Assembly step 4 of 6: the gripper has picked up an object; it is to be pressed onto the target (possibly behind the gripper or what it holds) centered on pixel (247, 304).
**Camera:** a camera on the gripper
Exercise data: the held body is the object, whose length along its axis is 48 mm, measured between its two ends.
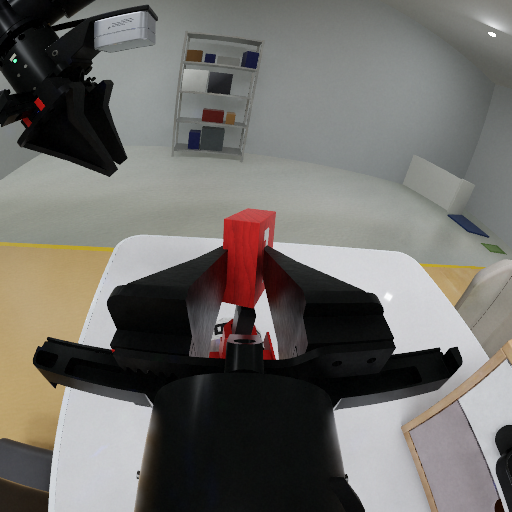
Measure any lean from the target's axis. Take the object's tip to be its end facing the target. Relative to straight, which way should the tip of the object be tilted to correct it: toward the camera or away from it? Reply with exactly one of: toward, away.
away
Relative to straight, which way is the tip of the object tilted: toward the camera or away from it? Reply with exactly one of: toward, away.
toward
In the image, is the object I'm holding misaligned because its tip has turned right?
Yes
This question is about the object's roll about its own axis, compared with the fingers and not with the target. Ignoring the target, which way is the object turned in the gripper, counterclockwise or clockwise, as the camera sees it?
It's turned clockwise in the gripper.
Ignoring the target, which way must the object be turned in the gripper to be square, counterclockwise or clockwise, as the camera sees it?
It must be turned counterclockwise in the gripper.
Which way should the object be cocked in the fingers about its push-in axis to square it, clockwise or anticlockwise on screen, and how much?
anticlockwise, 17°
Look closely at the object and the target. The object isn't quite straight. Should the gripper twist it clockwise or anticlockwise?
anticlockwise
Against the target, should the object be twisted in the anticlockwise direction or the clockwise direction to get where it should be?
anticlockwise
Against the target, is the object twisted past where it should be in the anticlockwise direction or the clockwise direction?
clockwise
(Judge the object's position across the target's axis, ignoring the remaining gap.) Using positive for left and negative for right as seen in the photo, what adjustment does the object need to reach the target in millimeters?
-1.8 mm
